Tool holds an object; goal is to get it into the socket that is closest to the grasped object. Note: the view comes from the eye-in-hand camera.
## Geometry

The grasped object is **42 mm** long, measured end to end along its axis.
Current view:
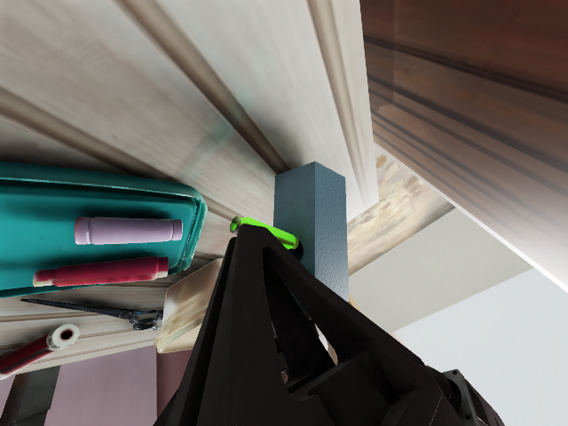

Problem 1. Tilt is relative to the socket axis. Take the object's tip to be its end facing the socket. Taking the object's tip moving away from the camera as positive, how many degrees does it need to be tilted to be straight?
2°
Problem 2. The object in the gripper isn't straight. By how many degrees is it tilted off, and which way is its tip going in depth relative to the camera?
2°, tip toward the camera
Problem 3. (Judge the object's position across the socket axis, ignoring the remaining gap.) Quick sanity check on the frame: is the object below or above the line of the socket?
Above
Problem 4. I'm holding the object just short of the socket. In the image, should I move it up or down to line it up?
down
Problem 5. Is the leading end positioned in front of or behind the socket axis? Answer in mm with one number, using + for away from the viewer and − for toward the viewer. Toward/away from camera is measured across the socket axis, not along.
-1
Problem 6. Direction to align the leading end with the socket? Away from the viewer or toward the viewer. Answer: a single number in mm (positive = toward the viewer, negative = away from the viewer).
-1
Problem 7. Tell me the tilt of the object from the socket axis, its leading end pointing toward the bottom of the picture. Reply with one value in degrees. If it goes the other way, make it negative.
12
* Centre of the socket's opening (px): x=294, y=251
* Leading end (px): x=294, y=243
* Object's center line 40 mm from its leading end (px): x=238, y=225
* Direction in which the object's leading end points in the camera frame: [0.73, 0.33, 0.60]
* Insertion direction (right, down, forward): [0.72, 0.13, 0.68]
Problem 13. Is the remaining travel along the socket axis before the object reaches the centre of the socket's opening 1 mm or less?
Yes
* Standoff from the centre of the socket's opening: 1 mm
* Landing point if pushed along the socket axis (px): x=295, y=243
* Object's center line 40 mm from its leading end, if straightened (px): x=237, y=242
